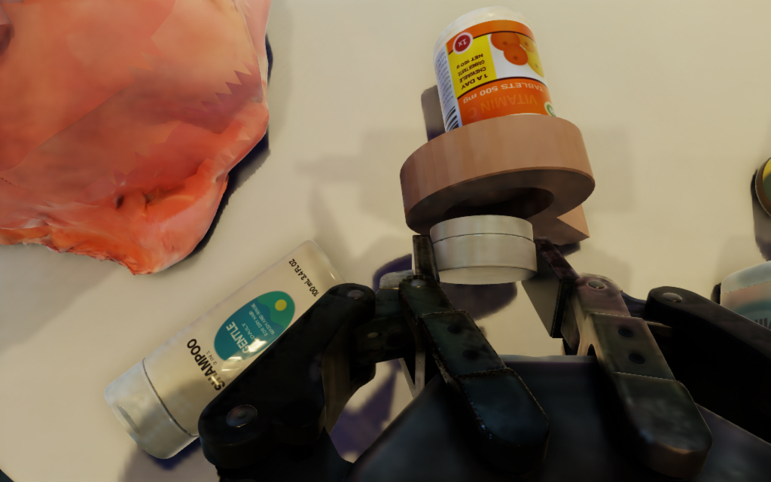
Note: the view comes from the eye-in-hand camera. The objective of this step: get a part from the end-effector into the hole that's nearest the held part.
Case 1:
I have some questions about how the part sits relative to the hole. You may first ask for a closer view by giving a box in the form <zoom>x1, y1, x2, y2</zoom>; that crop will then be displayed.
<zoom>360, 130, 600, 370</zoom>
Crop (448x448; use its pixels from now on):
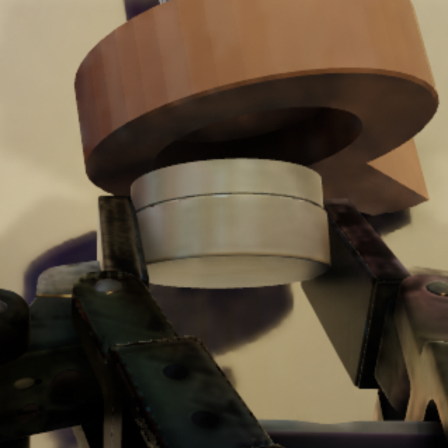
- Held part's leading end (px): (223, 187)
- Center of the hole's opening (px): (255, 150)
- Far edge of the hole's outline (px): (258, 179)
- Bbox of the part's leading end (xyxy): [131, 158, 321, 209]
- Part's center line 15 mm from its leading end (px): (226, 259)
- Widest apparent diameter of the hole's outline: 214 px
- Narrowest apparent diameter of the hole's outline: 66 px
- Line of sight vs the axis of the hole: 72°
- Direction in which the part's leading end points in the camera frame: [0.01, -0.97, 0.25]
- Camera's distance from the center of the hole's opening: 17.6 cm
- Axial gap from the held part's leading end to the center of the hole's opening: 8.0 mm
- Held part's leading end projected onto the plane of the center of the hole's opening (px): (217, 150)
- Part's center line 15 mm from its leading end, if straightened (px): (237, 258)
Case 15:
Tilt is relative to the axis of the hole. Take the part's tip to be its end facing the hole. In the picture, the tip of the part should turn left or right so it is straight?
left
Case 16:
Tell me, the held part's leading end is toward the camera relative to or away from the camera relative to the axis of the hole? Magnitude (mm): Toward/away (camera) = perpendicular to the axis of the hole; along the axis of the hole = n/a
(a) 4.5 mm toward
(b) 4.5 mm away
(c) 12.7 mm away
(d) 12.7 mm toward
a
